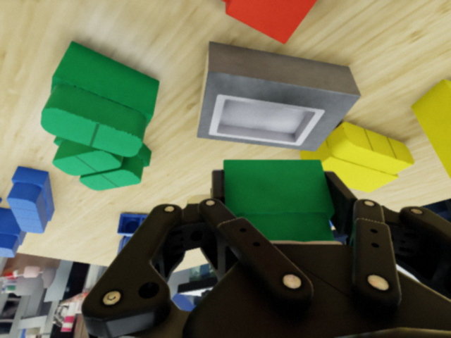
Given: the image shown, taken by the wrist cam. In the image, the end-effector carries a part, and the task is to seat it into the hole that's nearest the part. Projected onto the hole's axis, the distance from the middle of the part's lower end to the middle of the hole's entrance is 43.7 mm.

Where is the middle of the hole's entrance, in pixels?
(263, 123)
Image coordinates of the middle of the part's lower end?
(268, 173)
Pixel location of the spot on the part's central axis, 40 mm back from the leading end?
(276, 228)
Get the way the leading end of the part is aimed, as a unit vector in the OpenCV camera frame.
[-0.01, -0.80, 0.60]
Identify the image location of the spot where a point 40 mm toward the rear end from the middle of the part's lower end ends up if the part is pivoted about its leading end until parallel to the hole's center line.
(275, 229)
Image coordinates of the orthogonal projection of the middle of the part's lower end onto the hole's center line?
(269, 171)
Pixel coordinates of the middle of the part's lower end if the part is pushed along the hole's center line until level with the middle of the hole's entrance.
(263, 125)
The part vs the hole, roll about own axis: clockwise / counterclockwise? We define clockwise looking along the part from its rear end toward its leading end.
Counterclockwise
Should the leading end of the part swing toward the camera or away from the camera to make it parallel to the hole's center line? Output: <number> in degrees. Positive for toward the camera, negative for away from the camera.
+4
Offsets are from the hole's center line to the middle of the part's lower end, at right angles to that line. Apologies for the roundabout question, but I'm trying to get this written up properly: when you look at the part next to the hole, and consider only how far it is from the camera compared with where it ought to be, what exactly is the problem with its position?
It's too far from the camera
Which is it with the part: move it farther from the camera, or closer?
Move it closer to the camera, 3 mm.
